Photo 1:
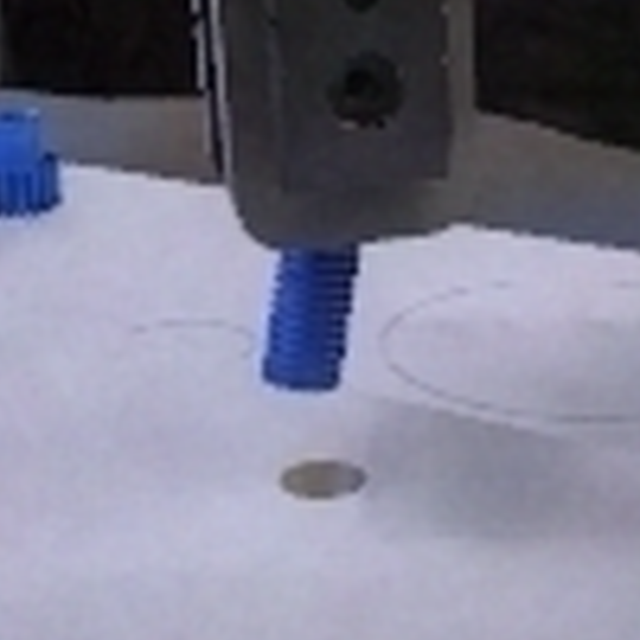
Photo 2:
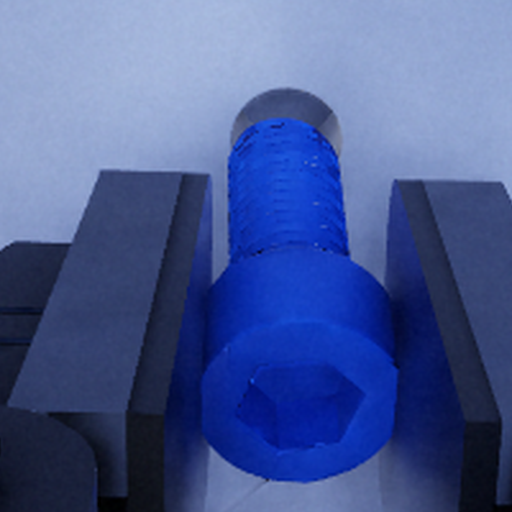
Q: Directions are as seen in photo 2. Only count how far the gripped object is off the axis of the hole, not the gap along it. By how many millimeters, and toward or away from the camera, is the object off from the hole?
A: 2.1 mm toward the camera.
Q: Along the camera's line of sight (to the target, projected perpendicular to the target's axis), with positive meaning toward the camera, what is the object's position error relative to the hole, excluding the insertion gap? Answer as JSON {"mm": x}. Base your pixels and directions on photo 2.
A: {"mm": 2.1}
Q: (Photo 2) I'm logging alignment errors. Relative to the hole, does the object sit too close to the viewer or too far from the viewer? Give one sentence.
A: It sits too close to the viewer.
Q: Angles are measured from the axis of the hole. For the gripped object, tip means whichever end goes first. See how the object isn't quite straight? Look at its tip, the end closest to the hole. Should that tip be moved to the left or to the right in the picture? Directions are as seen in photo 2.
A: Right
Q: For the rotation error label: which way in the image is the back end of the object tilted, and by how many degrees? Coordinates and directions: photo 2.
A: Right, 3°
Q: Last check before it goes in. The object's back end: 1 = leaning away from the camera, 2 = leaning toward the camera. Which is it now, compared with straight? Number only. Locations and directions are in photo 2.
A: 1
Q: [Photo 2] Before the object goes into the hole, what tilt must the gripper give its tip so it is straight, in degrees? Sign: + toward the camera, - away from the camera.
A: -11°
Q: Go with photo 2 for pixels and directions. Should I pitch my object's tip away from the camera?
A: Yes.
